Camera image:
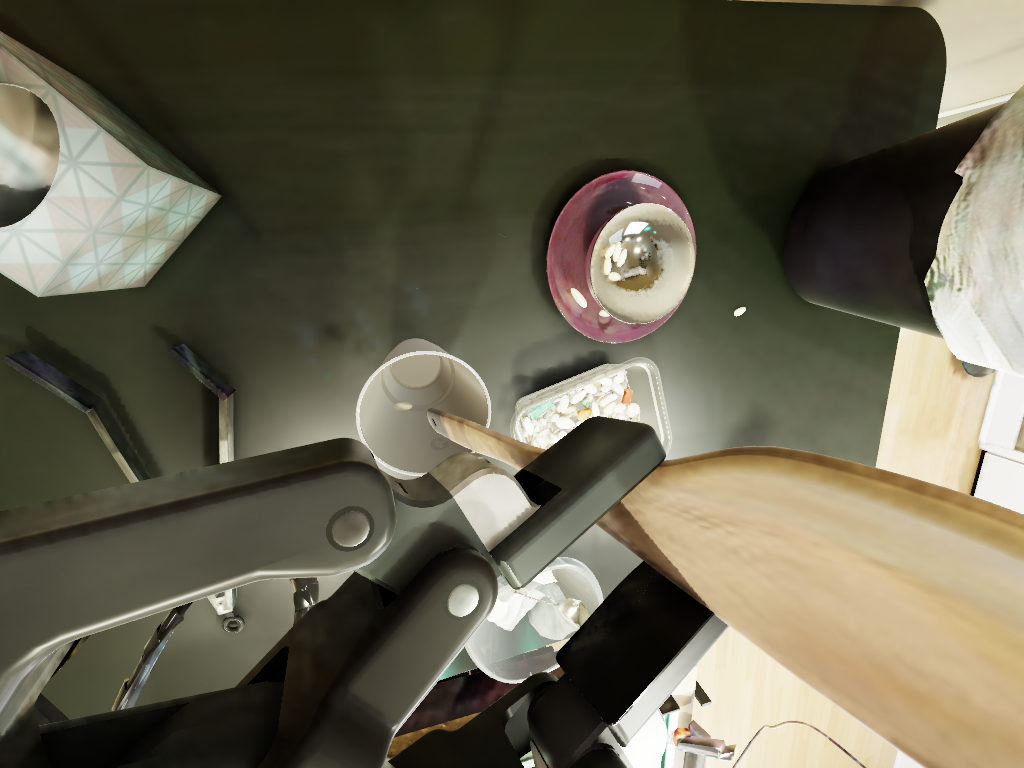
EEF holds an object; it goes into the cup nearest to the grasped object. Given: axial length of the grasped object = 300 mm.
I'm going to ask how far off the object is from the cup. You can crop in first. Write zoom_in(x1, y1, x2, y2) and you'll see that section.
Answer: zoom_in(320, 260, 560, 500)
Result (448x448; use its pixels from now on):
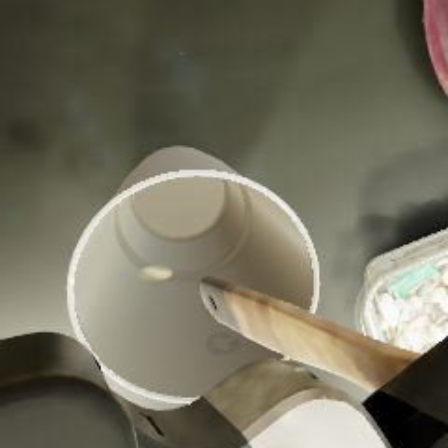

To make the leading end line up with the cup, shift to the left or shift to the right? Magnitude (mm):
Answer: Left, 4.0 mm

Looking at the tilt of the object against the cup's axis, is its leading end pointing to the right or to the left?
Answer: Left

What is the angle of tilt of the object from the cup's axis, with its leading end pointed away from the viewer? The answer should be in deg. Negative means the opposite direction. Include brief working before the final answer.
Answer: Leading end at [211, 299]
50 mm back along its center line: [247, 315]
If it were straight, that would be at [225, 354]
The difference has a component of 30.1 px toward the viewer
At about 2.95 px/mm, that's 30.1 / 2.95 = 10.2 mm
Its tail end leans asin(10.2 / 50) = 12° that way, so its leading end points away from the viewer
Answer: 12

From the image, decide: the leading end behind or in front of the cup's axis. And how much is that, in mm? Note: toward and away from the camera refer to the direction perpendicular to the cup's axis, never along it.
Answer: In front, 3.3 mm

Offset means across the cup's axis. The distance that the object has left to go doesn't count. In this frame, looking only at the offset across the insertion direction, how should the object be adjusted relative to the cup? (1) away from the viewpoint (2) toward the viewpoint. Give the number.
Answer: 1

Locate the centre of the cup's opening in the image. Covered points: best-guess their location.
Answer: [198, 291]

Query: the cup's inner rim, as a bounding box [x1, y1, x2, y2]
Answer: [73, 176, 314, 398]

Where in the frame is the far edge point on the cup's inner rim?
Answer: [222, 395]

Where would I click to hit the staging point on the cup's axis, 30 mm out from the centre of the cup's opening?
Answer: [204, 320]

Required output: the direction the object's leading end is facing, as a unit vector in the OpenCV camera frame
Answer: [-0.39, -0.03, 0.92]

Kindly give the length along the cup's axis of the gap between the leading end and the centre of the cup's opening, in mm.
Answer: 19.8 mm

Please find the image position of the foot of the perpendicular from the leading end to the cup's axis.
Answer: [202, 309]

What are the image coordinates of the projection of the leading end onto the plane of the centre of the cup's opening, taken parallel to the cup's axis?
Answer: [206, 281]
